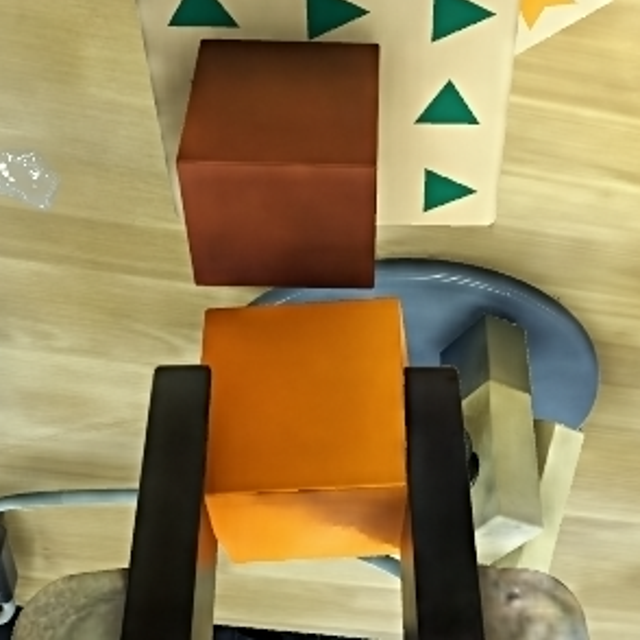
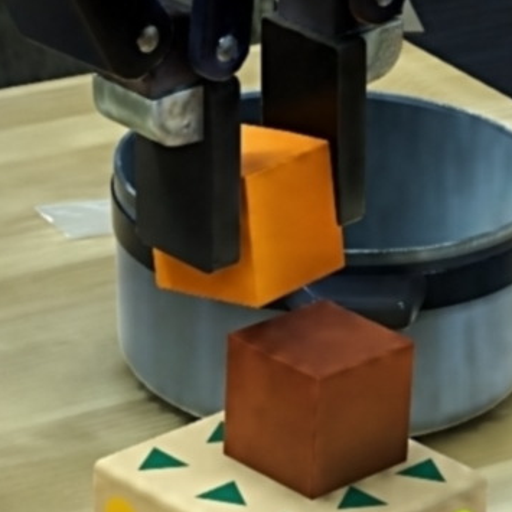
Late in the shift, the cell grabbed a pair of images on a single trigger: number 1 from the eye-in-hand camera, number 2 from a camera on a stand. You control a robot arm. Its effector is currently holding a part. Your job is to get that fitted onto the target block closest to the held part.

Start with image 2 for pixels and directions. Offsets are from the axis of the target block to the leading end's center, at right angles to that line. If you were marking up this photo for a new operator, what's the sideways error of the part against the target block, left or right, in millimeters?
Left, 13.5 mm
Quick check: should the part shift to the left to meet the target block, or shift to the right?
It should shift to the right.
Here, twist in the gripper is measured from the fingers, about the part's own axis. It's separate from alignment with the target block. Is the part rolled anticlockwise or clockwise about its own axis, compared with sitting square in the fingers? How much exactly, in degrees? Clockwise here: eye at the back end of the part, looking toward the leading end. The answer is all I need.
Anticlockwise, 7°
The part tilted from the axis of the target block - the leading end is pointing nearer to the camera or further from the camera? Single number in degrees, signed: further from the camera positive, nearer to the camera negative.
-5
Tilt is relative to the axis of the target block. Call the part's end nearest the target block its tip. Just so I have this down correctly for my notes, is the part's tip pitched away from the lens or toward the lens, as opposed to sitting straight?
Toward
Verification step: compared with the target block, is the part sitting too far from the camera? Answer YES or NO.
YES
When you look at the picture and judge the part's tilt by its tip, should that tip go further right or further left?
The tip should go further left.
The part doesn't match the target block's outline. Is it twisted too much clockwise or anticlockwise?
anticlockwise
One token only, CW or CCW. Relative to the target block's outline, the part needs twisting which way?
CW
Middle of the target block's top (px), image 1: (280, 230)
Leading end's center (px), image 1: (314, 347)
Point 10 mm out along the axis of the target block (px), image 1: (274, 288)
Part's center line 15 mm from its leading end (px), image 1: (313, 449)
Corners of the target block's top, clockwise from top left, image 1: (173, 161), (378, 166), (375, 291), (193, 287)
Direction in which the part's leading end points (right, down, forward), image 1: [-0.03, -0.82, 0.58]
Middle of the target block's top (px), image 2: (321, 336)
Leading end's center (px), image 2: (251, 277)
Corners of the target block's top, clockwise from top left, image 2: (225, 333), (324, 297), (417, 340), (318, 378)
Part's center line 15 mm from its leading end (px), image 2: (243, 201)
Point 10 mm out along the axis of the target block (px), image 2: (323, 287)
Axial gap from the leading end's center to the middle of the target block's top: 8.3 mm
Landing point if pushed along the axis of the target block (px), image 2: (249, 317)
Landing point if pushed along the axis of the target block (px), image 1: (317, 299)
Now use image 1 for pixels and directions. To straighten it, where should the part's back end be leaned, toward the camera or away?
It should be leaned toward the camera.
